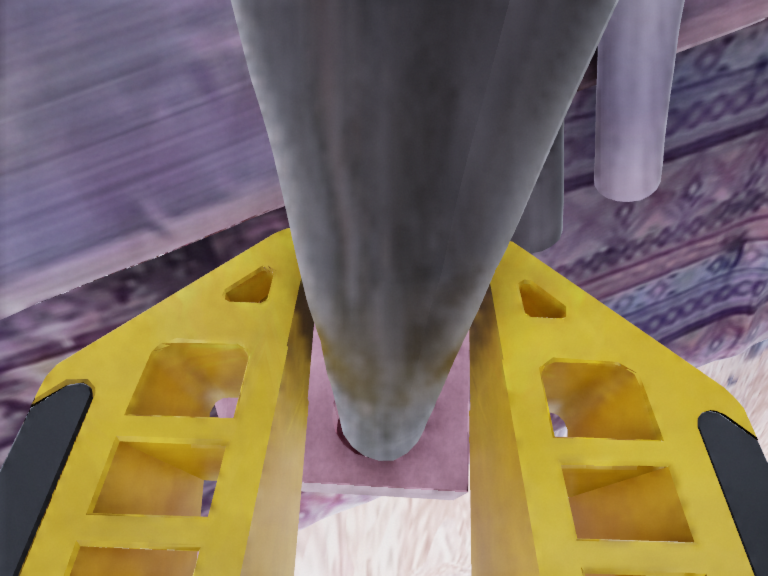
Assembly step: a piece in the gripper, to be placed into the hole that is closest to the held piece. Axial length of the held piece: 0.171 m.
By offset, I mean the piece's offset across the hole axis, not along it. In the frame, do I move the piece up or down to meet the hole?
up

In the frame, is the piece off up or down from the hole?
down
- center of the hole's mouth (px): [374, 414]
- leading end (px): [382, 417]
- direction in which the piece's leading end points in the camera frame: [-0.02, 0.35, 0.94]

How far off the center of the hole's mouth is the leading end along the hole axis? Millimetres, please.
Hard to tell from nearly end-on: about 5 to 26 mm. A look from the side would settle it.
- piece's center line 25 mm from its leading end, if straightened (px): [385, 397]
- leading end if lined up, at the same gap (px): [375, 405]
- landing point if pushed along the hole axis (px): [381, 426]
